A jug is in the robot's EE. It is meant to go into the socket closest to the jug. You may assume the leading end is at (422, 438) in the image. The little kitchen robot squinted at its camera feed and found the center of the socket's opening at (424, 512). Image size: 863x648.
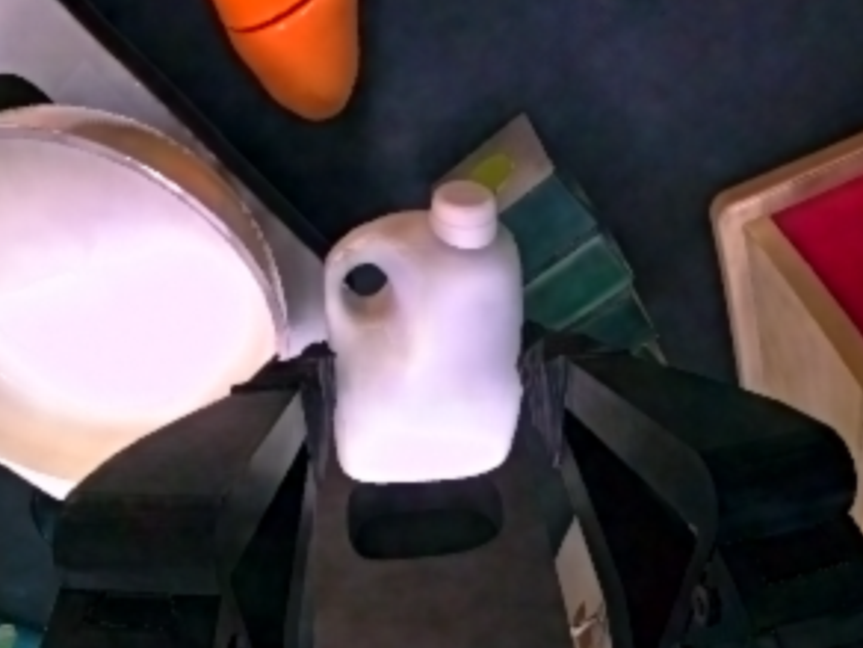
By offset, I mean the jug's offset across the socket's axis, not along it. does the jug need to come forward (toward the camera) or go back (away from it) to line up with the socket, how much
back, 6 mm
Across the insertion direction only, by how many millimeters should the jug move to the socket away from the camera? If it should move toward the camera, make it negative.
+6 mm
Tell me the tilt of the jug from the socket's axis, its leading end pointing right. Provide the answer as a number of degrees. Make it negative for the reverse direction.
-4
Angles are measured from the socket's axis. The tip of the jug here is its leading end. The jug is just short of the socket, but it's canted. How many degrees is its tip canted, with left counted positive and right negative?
+4°
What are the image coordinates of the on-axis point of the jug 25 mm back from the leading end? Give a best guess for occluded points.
(425, 365)
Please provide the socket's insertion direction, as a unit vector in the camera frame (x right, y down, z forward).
[0.07, 0.79, 0.60]
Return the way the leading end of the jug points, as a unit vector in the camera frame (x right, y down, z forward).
[0.00, 0.79, 0.61]
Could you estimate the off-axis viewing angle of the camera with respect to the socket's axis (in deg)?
35
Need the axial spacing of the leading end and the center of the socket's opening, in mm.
41
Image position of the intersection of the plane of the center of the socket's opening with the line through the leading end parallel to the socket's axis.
(428, 529)
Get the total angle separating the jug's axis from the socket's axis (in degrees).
4
